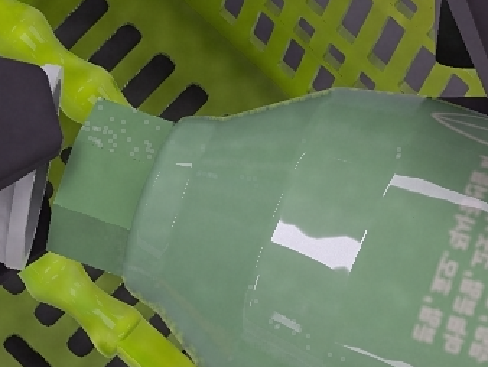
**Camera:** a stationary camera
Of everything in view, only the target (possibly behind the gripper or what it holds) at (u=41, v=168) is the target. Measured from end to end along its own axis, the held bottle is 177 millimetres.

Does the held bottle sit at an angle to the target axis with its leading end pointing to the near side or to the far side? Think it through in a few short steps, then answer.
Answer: If it were straight, the held bottle would be seen about 88° from end-on
It's seen about 80° from end-on
Its rear end leans 88 - 80 = 8° to the near side, so its leading end points to the far side
Answer: far side
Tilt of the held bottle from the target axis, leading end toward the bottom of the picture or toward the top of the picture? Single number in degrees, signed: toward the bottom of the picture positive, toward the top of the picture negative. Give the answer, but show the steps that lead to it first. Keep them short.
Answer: Leading end at (77, 175)
50 mm back along its center line: (382, 281)
If it were straight, that would be at (395, 237)
The difference has a component of 44.9 px toward the bottom of the picture
At about 6.53 px/mm, that's 44.9 / 6.53 = 6.9 mm
Its rear end leans asin(6.9 / 50) = 8° that way, so its leading end points toward the top of the picture
Answer: -8
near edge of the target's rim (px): (36, 167)
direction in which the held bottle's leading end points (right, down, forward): [-0.93, -0.32, 0.19]
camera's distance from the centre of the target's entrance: 55.1 cm
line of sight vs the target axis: 87°
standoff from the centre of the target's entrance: 5.8 mm
